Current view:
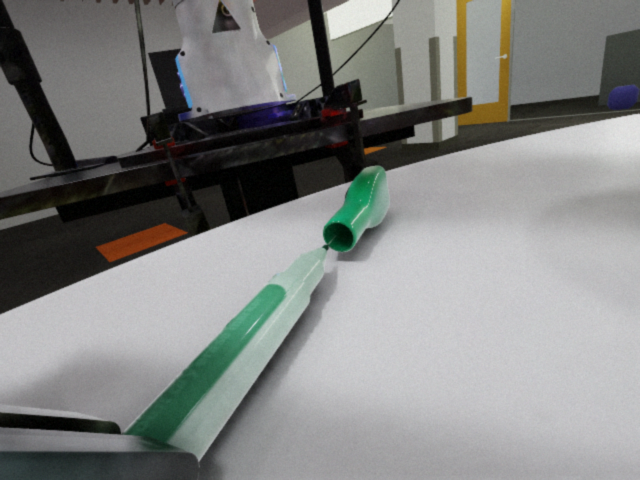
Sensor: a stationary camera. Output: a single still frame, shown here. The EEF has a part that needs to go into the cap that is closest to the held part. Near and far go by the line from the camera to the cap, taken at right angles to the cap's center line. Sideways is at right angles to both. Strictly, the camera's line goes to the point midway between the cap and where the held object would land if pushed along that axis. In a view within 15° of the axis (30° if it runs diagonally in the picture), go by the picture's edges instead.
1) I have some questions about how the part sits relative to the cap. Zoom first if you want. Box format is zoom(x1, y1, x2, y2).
zoom(270, 210, 370, 310)
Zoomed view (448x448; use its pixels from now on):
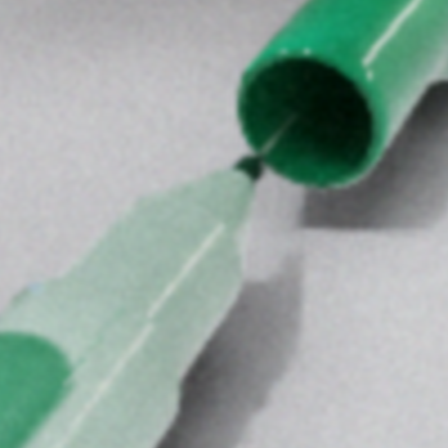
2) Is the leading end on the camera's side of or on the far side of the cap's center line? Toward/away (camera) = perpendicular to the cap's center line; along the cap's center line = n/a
far side
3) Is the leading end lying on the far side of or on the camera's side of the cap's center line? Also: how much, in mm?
far side, 2.6 mm
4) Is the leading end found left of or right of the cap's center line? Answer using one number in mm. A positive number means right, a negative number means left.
-1.0
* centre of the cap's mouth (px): [307, 120]
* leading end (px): [262, 153]
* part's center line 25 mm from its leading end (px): [89, 364]
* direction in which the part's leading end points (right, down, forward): [0.38, -0.42, 0.83]
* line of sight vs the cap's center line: 33°
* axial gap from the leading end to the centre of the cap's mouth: 2.5 mm
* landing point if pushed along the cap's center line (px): [275, 136]
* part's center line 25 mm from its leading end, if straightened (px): [88, 373]
